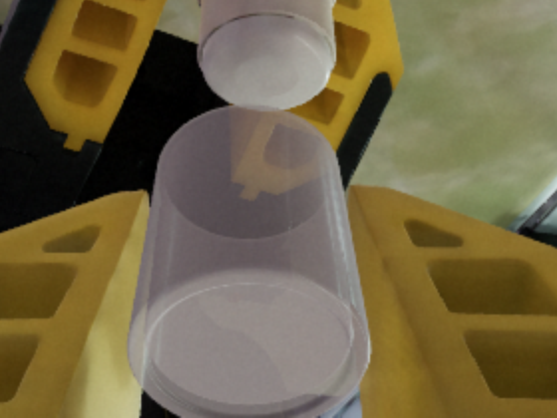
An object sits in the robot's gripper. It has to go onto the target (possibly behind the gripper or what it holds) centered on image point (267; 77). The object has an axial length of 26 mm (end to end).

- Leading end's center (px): [248, 176]
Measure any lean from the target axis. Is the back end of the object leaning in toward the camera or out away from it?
toward
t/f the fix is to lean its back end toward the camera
false
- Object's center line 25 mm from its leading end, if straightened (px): [248, 378]
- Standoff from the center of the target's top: 17 mm
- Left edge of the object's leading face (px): [157, 177]
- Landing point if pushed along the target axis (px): [247, 80]
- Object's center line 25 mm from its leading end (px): [248, 347]
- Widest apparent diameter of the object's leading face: 182 px
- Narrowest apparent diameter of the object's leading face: 139 px
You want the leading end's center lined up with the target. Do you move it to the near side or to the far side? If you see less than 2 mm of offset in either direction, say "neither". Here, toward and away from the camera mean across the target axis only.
neither
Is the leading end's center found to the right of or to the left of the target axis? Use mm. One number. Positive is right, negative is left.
-3
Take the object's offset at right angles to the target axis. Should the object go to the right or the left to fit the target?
It should go to the right.
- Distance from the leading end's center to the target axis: 3 mm
